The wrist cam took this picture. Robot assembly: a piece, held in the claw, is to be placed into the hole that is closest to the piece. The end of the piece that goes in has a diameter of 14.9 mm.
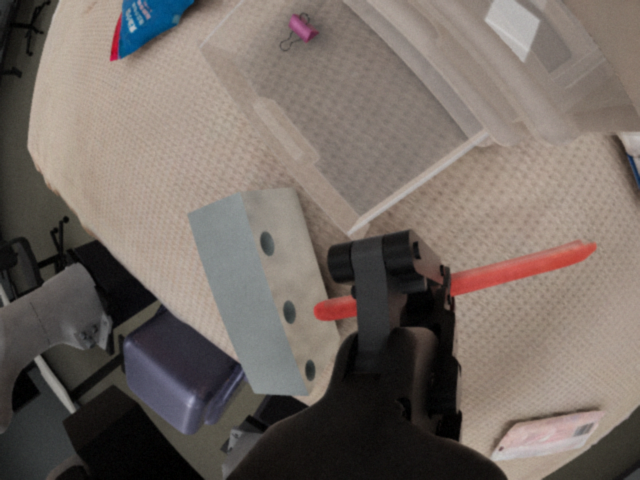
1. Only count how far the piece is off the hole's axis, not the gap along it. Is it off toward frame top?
No
